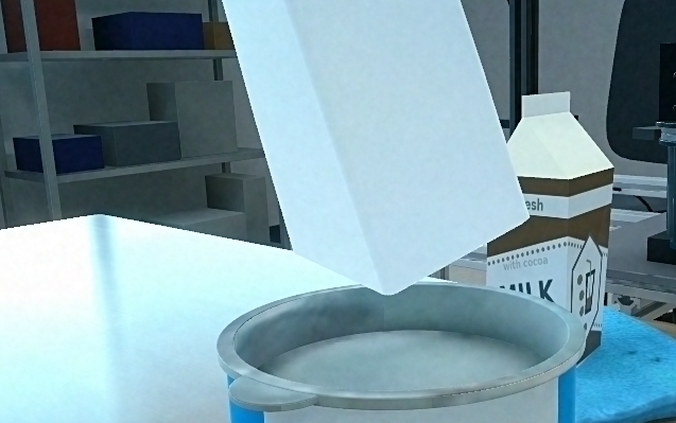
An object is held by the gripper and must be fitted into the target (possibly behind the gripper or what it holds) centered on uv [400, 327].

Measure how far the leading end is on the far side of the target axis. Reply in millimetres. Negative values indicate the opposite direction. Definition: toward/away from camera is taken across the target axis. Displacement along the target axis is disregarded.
+8.8
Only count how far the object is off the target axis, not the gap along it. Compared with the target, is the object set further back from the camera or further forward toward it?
Further back
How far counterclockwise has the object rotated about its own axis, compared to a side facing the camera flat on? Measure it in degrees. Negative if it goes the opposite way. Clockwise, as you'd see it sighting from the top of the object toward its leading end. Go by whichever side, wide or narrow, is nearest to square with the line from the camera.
+27.4
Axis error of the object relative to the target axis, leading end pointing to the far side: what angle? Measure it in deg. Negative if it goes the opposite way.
+12.9
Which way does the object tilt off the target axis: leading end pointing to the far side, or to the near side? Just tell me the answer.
far side
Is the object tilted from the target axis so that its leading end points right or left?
right
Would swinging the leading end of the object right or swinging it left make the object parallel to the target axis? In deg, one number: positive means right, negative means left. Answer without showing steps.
-13.8
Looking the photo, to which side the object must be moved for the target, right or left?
Left
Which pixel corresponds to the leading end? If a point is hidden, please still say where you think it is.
[405, 237]
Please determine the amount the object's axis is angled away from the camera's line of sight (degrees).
65.9
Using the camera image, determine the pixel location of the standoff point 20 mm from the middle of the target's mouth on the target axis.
[397, 221]
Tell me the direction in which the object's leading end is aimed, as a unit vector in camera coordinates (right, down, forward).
[0.27, 0.87, 0.43]
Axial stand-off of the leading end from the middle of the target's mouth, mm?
15.2 mm
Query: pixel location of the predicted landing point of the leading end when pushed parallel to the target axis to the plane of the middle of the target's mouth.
[407, 313]
